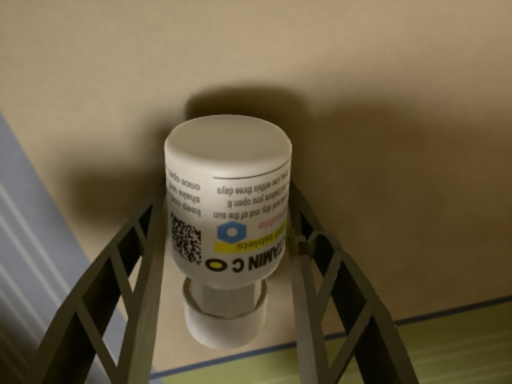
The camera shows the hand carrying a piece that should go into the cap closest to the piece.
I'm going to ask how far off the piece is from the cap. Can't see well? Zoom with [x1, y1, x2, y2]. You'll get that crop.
[60, 90, 350, 380]
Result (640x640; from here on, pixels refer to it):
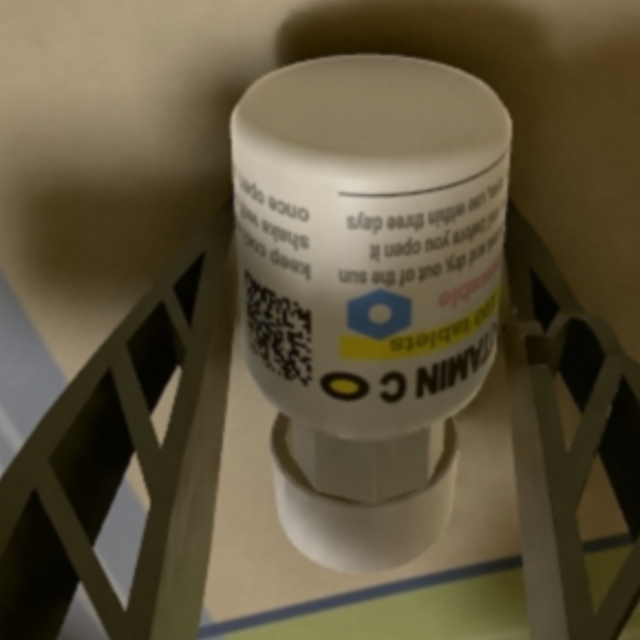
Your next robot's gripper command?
Swing the piece's back end 6 deg closer to the camera, pivoting on its leading end. Move the piece 5 mm farther from the camera. Then slide it straight in.
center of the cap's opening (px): [365, 433]
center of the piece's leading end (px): [368, 452]
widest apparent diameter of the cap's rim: 157 px
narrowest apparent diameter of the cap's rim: 113 px
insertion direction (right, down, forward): [-0.03, 0.81, 0.59]
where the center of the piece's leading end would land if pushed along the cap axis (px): [368, 463]
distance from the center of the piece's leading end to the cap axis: 5 mm
